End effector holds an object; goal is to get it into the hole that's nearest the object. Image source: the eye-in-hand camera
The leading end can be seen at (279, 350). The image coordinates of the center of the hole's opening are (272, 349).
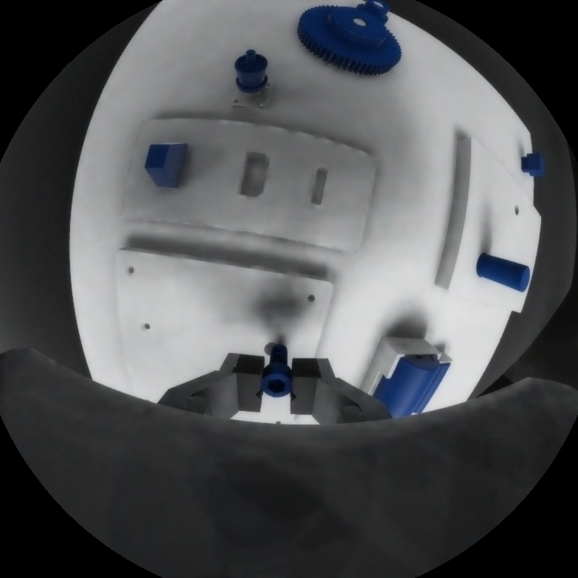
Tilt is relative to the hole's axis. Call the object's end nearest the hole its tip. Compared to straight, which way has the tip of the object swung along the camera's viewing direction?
Away from the camera
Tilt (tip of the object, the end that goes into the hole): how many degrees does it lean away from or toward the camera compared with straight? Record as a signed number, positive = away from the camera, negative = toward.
4°
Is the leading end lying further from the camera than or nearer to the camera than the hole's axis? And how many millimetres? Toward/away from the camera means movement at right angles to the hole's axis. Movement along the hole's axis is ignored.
0.6 mm nearer
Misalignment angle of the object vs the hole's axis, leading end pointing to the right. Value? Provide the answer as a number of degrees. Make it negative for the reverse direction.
6
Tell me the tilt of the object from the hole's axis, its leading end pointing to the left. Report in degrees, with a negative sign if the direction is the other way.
-6
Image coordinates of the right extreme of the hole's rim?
(280, 348)
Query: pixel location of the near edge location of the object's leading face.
(278, 343)
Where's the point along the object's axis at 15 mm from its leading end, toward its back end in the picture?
(278, 367)
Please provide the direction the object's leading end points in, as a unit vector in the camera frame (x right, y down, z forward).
[0.00, -0.23, 0.97]
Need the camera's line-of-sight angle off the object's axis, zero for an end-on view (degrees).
30
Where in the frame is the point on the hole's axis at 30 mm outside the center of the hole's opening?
(276, 389)
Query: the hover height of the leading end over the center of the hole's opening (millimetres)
2.8
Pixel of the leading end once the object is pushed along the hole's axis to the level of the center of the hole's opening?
(278, 347)
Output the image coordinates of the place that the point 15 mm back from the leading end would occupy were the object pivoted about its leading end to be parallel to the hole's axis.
(282, 369)
